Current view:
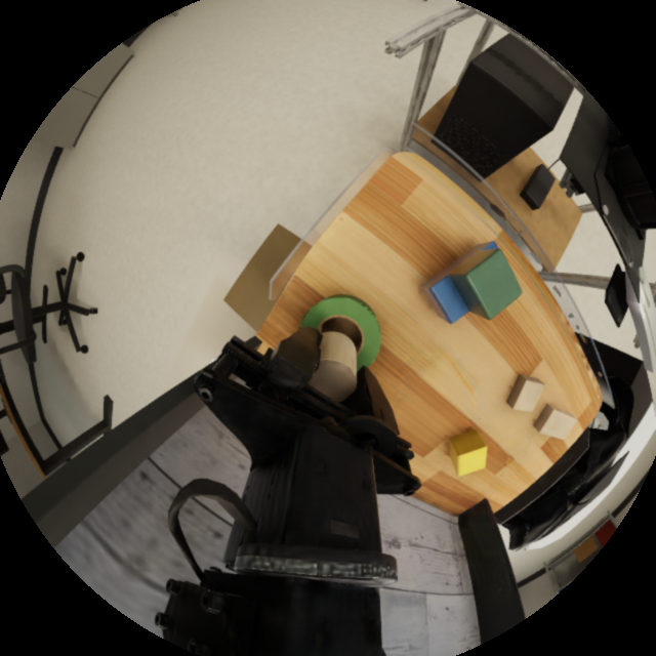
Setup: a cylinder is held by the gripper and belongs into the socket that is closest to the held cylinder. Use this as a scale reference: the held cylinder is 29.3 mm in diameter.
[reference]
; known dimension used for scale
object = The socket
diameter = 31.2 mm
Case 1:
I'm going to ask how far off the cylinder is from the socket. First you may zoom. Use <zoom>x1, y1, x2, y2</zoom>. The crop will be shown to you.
<zoom>270, 290, 390, 410</zoom>
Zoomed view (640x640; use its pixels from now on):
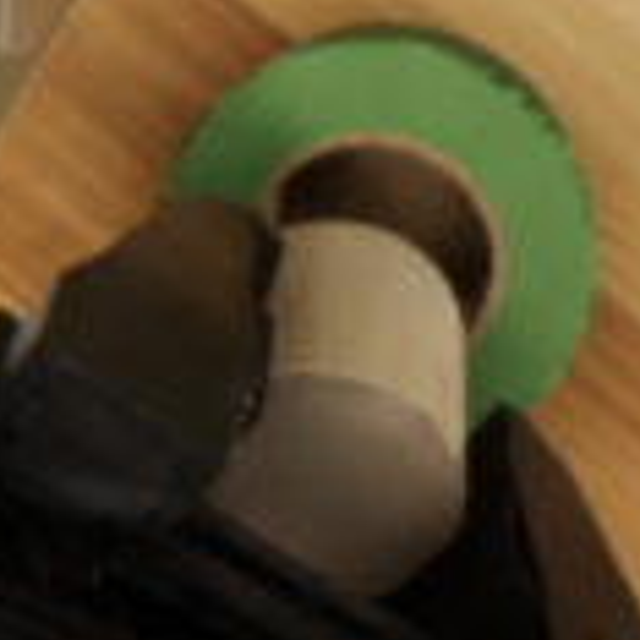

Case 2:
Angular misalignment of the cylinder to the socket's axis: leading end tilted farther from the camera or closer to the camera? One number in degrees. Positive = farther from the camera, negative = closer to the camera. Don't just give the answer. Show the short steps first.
If it were straight, the cylinder would be seen about 20° from end-on
It's seen about 32° from end-on
Its back end leans 32 - 20 = 12° farther from the camera, so its leading end points closer to the camera
So: -12

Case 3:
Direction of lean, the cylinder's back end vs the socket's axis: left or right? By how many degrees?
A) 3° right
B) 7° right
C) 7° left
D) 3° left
B

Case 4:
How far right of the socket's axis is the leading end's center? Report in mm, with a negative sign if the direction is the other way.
-1.0

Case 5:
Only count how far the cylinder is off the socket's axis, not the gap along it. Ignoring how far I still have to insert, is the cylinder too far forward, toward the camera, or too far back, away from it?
It's too far back.

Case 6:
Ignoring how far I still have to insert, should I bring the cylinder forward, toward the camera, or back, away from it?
I should bring it forward.

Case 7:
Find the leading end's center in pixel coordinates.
(335, 333)

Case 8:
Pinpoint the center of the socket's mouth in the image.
(371, 263)

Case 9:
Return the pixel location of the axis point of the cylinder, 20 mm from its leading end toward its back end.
(322, 434)

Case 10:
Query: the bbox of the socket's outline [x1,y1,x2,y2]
[252, 144, 492, 377]

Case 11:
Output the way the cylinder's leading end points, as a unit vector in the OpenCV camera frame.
[0.08, -0.44, 0.90]

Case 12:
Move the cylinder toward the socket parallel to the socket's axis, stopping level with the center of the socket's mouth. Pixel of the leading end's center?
(353, 288)

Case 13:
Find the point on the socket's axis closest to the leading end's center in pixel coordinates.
(355, 305)
